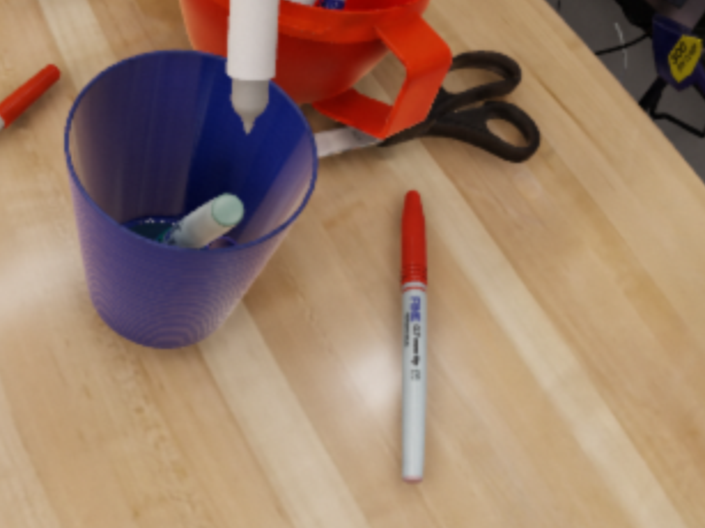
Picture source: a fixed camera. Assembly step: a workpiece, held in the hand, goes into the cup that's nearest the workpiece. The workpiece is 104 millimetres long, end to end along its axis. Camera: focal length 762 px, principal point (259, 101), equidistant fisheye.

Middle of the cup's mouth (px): (193, 140)
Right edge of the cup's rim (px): (313, 173)
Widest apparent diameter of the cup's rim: 248 px
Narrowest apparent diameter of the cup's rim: 191 px
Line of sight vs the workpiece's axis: 71 degrees
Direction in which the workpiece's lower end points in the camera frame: [-0.05, 0.96, 0.29]
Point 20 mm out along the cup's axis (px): (203, 99)
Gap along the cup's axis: 45 mm
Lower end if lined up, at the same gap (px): (217, 39)
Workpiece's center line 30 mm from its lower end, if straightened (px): (275, 46)
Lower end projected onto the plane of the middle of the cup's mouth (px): (217, 229)

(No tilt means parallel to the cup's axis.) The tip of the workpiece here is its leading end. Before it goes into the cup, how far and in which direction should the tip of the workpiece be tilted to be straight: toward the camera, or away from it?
30° away from the camera

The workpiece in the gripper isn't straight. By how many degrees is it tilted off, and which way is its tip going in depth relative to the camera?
30°, tip toward the camera

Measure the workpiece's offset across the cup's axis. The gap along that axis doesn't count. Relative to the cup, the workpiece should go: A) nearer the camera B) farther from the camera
B

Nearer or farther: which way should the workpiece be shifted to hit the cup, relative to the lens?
Farther

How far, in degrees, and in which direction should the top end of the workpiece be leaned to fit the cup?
13° to the right

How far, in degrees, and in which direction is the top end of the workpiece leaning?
13° to the left
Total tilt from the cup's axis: 32 degrees
